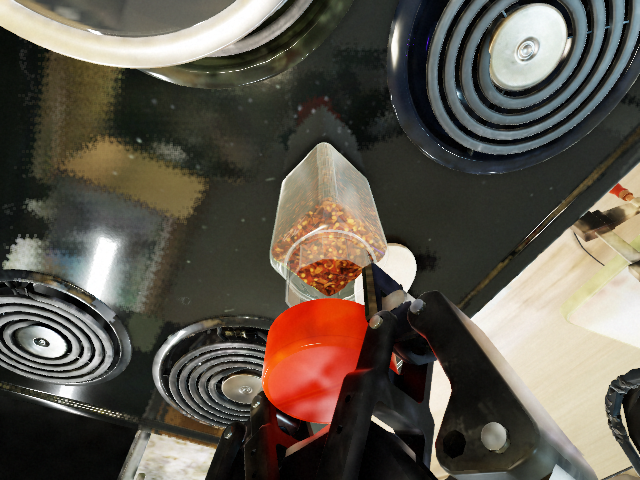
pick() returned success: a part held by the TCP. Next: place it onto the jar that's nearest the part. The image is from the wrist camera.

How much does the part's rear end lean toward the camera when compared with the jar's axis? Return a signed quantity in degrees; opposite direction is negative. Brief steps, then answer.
Leading end at (329, 343)
20 mm back along its center line: (330, 383)
If it were straight, that would be at (331, 382)
The difference has a component of 0.2 px away from the camera
At about 1.51 px/mm, that's 0.2 / 1.51 = 0.1 mm
Its rear end leans asin(0.1 / 20) = 0° that way
Answer: 0

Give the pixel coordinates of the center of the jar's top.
(331, 294)

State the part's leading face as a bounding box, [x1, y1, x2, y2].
[267, 298, 391, 381]

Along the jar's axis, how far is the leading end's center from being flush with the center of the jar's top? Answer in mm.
32.9 mm

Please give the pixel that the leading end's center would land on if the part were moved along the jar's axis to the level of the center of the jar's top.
(327, 294)

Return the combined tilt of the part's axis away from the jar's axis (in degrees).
1°
